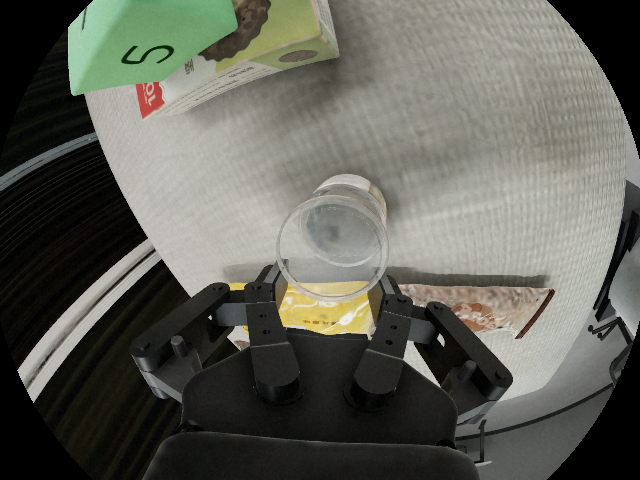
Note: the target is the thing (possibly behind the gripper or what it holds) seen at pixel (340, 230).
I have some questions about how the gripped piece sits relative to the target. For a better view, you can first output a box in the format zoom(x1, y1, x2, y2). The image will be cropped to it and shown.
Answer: zoom(230, 130, 420, 320)
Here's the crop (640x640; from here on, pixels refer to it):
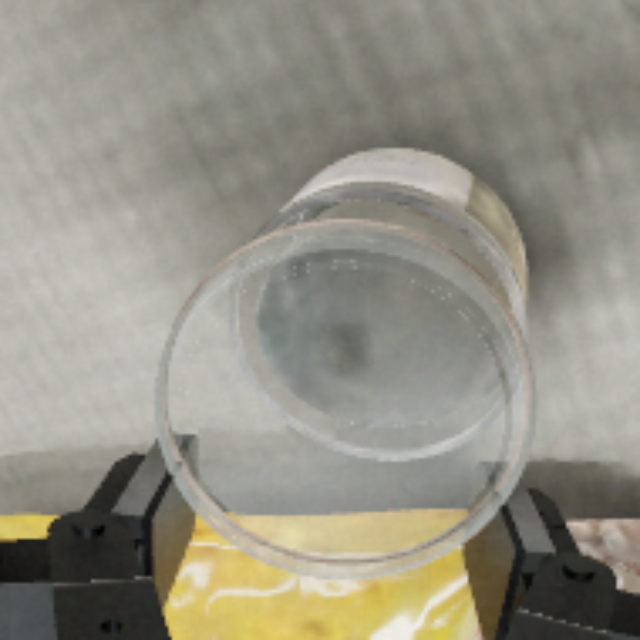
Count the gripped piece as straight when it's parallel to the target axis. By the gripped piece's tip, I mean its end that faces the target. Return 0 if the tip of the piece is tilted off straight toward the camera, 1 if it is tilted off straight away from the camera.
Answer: 1
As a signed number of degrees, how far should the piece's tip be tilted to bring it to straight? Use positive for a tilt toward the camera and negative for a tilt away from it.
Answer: +15°
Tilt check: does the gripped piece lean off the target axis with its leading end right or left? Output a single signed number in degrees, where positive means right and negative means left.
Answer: -8
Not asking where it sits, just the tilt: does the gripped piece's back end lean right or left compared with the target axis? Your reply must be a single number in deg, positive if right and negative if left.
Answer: 8
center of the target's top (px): (372, 338)
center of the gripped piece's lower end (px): (345, 406)
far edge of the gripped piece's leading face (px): (290, 554)
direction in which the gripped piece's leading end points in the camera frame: [0.07, -0.36, 0.93]
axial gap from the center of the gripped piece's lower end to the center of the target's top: 22 mm
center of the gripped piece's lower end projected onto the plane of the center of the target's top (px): (371, 342)
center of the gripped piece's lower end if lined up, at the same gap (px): (346, 402)
